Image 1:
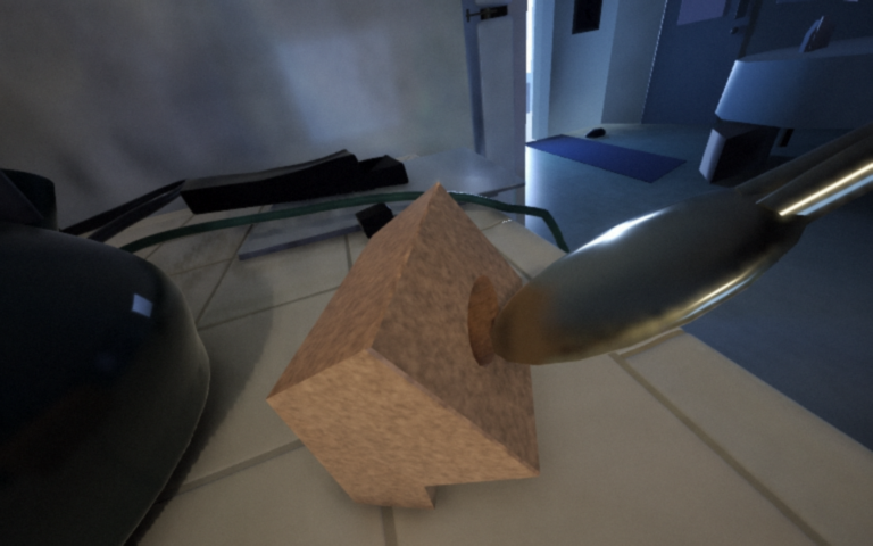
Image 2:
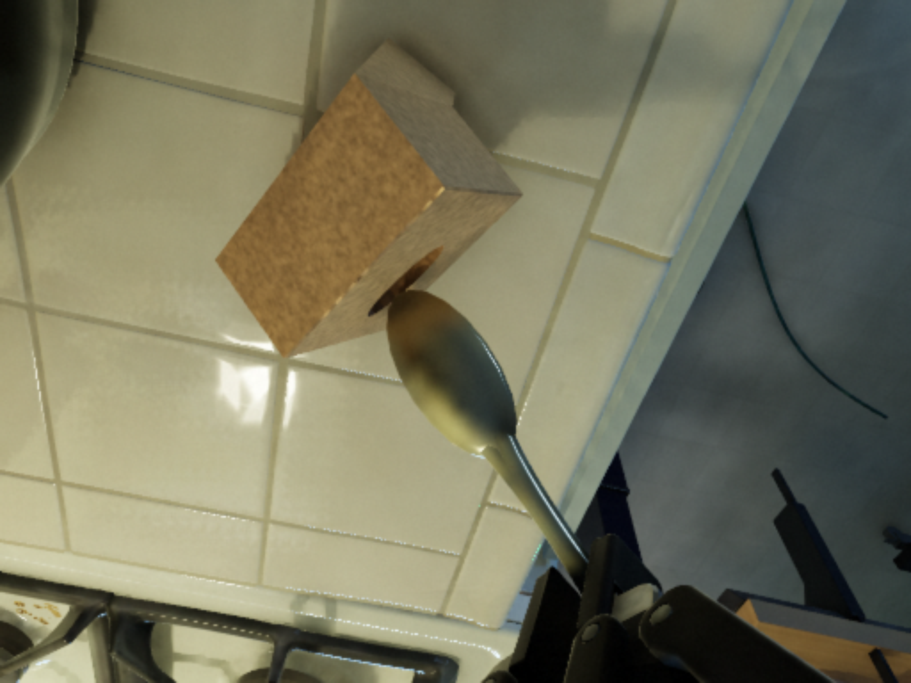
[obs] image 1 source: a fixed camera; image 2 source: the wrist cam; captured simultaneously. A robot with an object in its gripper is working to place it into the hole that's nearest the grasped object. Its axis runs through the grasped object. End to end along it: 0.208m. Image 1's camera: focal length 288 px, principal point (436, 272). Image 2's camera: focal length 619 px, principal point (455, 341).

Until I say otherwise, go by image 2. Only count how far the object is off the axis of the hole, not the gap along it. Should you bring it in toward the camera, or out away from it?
In toward the camera
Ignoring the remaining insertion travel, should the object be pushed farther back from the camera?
No.
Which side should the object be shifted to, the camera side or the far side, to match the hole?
The camera side, 5.7 mm.
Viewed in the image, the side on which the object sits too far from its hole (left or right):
Left
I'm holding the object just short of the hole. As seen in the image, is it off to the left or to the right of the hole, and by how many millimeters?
To the left, 4.7 mm
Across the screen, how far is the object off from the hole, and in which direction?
4.7 mm to the left
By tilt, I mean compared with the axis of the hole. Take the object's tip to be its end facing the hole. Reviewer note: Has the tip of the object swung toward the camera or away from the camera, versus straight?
The tip has swung 5° away from the camera.
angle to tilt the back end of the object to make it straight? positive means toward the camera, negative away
-5°
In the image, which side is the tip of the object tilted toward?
Right
